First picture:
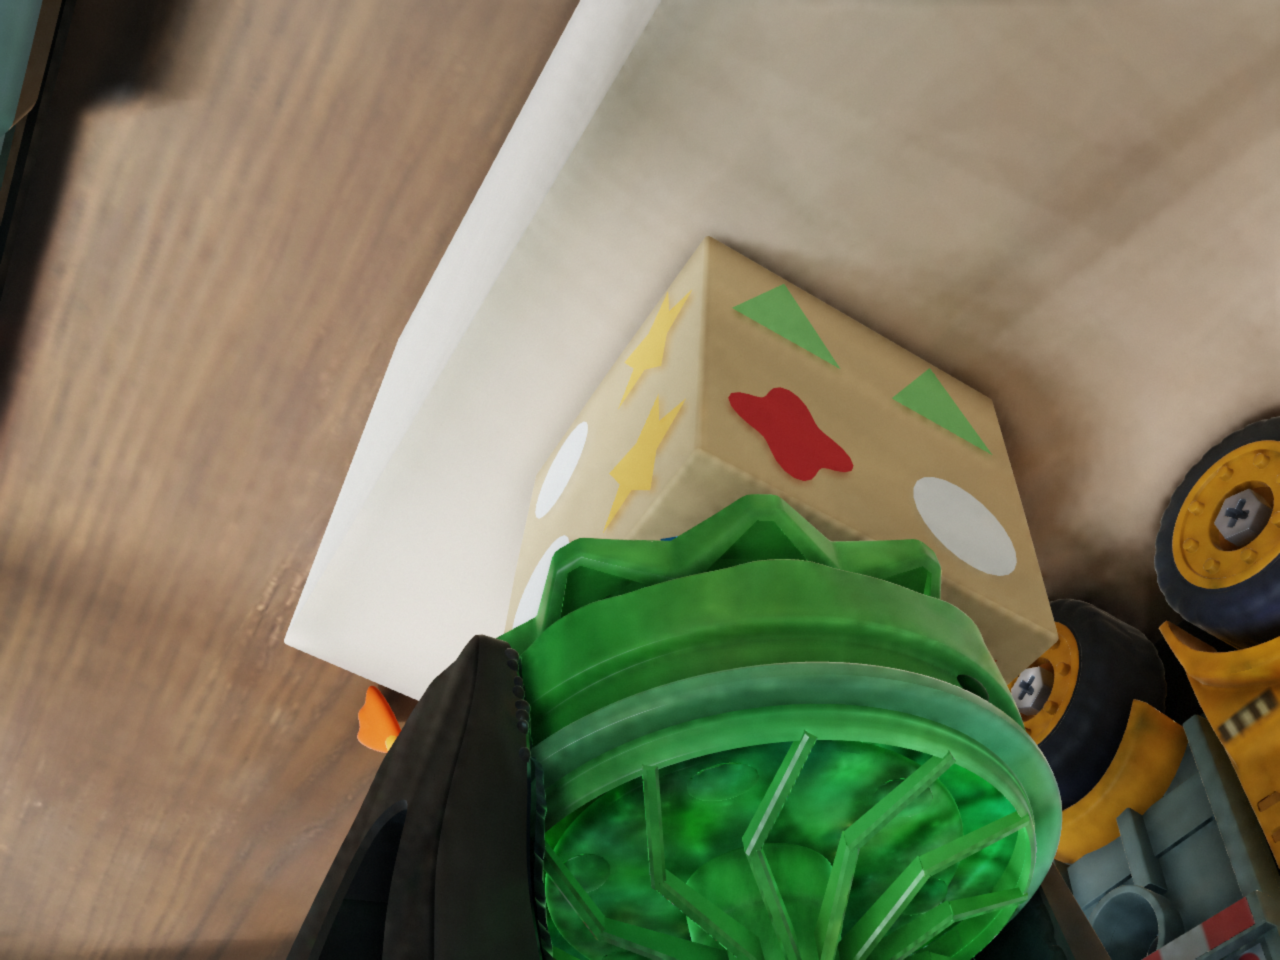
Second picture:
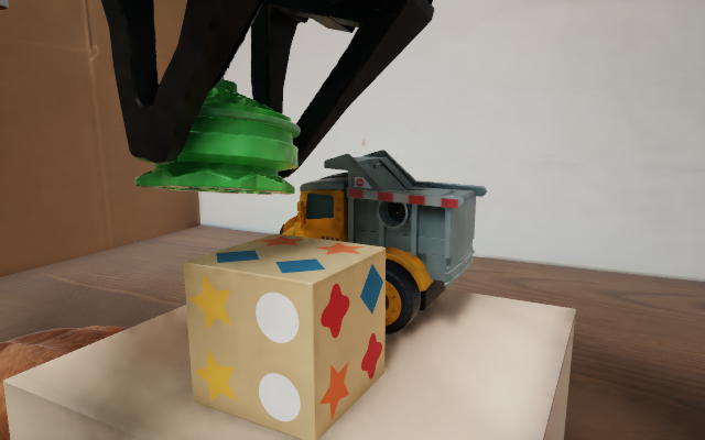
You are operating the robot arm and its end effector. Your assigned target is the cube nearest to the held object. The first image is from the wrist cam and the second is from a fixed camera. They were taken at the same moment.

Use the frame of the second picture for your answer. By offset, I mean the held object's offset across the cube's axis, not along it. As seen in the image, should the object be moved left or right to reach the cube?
Right
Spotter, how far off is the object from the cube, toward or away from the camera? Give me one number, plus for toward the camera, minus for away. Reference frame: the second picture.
+2 mm
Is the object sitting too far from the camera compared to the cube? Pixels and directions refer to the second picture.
No
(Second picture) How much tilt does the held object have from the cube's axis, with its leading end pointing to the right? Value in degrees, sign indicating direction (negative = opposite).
-4
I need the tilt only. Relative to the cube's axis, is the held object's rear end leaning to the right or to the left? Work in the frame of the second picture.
Right
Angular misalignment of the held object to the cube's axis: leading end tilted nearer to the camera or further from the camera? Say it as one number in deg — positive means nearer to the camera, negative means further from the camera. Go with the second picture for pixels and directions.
9
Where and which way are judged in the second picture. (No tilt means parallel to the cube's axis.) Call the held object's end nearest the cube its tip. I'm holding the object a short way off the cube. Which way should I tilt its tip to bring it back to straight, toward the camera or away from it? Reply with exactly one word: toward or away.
away
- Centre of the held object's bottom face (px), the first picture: (718, 688)
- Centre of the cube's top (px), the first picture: (761, 683)
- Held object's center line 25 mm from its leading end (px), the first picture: (766, 925)
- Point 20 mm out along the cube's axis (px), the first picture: (763, 821)
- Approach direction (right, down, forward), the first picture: [0.06, -0.61, 0.79]
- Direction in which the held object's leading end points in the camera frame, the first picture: [-0.11, -0.64, 0.76]
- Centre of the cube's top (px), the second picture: (290, 252)
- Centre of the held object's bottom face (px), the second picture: (217, 190)
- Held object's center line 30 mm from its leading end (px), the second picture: (220, 96)
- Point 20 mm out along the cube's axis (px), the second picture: (288, 193)
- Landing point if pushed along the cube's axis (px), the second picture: (220, 257)
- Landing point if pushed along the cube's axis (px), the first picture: (721, 539)
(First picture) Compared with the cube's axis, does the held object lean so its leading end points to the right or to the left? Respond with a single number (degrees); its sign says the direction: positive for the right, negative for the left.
-10
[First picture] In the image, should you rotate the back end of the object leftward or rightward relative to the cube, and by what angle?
Leftward, 10°
